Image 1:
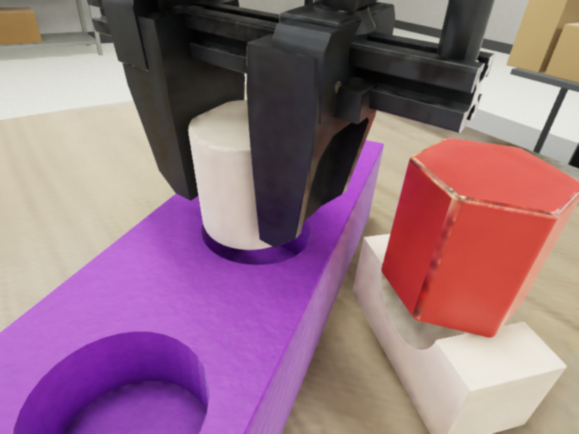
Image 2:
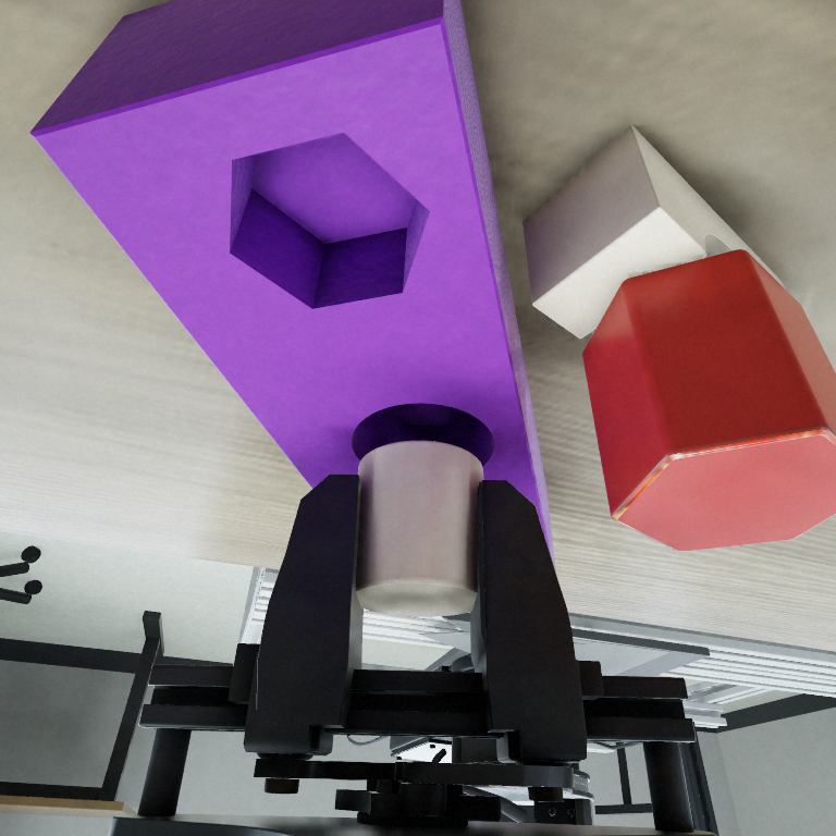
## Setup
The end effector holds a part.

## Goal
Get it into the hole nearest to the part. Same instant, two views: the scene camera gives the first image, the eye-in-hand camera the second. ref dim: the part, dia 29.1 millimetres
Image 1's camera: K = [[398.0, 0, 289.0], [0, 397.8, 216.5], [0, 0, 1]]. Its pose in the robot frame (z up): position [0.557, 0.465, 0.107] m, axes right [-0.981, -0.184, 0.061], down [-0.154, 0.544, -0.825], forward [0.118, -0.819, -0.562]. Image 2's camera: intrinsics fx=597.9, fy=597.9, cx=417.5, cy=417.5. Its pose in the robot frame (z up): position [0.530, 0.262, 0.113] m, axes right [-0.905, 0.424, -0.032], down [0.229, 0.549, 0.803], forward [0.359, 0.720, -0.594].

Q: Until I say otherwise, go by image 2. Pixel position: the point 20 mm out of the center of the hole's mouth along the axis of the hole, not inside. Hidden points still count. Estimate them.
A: [420, 523]
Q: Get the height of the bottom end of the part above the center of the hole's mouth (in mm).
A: 4.9 mm
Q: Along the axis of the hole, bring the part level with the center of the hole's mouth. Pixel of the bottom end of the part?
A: [421, 451]
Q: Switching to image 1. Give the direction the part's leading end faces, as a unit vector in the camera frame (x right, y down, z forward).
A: [-0.01, 0.78, 0.63]
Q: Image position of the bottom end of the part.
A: [252, 217]
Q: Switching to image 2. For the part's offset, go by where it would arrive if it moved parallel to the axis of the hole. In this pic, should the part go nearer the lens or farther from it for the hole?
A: Nearer
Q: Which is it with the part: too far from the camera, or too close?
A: Too far from the camera, 1.9 mm.
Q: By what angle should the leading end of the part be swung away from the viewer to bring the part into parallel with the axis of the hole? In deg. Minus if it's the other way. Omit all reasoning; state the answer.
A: 5
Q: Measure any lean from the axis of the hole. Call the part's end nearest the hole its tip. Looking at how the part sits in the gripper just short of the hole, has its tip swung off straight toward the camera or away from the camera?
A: Its tip has swung 5° toward the camera.
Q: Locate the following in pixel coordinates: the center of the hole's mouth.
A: [422, 446]
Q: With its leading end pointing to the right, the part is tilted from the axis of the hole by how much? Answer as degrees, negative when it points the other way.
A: -1
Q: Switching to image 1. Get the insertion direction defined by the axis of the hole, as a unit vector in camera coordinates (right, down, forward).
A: [-0.06, 0.83, 0.56]
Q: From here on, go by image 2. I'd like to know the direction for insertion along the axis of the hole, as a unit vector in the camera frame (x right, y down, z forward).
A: [0.03, -0.80, 0.59]
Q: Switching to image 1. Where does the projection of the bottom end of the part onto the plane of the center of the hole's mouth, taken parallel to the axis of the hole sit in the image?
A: [252, 230]
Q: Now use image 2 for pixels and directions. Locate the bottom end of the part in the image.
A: [420, 468]
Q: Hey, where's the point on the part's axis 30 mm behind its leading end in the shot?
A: [417, 598]
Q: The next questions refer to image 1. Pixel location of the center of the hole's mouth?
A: [257, 228]
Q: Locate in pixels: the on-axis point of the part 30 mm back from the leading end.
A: [247, 124]
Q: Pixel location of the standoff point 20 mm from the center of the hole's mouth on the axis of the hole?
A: [258, 170]
